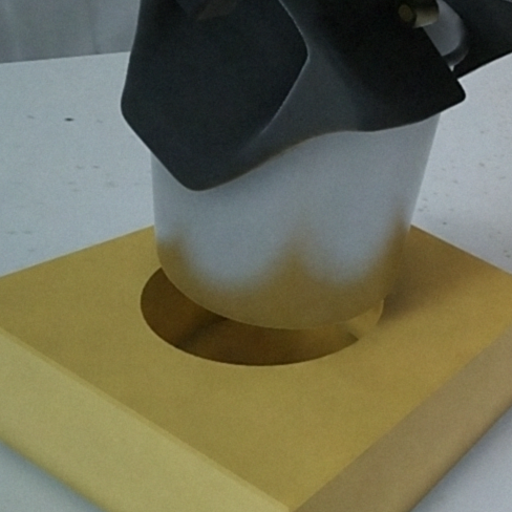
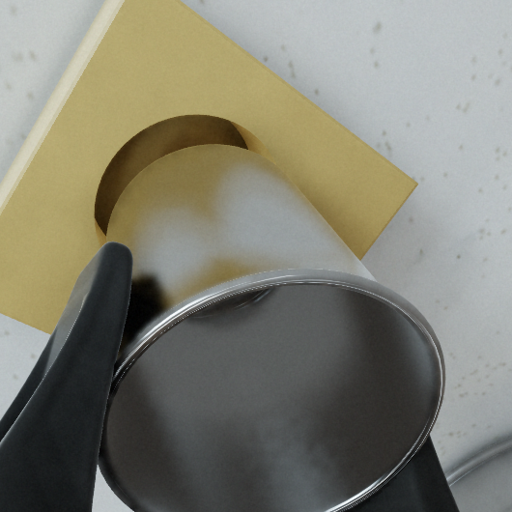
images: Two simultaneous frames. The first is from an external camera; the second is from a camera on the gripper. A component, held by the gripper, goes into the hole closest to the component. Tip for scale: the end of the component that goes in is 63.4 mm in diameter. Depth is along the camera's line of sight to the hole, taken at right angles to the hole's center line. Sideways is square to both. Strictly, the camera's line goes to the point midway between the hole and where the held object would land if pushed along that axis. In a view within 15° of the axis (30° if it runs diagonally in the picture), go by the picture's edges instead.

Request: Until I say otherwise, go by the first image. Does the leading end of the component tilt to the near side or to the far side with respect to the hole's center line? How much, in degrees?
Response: Far side, 6 deg
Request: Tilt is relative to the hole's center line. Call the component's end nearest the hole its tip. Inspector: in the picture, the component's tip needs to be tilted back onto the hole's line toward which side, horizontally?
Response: Right
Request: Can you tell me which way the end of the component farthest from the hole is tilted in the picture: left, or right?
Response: Right
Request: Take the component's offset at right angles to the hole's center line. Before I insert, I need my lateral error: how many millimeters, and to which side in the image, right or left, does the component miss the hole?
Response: 4 mm, right
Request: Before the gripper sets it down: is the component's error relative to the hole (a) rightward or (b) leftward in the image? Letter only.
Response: a
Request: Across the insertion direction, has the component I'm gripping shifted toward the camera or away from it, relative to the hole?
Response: It has shifted away from the camera.
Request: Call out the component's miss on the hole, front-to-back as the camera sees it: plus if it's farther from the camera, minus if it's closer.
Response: +1 mm
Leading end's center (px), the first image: (285, 260)
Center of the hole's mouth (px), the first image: (270, 294)
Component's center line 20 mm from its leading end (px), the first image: (291, 204)
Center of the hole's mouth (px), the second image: (192, 213)
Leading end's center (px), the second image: (206, 236)
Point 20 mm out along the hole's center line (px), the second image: (207, 234)
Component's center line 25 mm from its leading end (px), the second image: (221, 278)
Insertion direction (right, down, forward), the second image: [-0.23, -0.39, 0.89]
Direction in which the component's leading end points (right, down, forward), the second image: [-0.15, -0.49, 0.86]
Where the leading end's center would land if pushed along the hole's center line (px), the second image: (197, 223)
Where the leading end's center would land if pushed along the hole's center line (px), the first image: (285, 293)
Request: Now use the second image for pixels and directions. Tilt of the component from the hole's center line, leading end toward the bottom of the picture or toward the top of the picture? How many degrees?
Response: Up, 6 deg
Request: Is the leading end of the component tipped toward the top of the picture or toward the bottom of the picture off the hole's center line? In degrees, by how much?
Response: Up, 6 deg
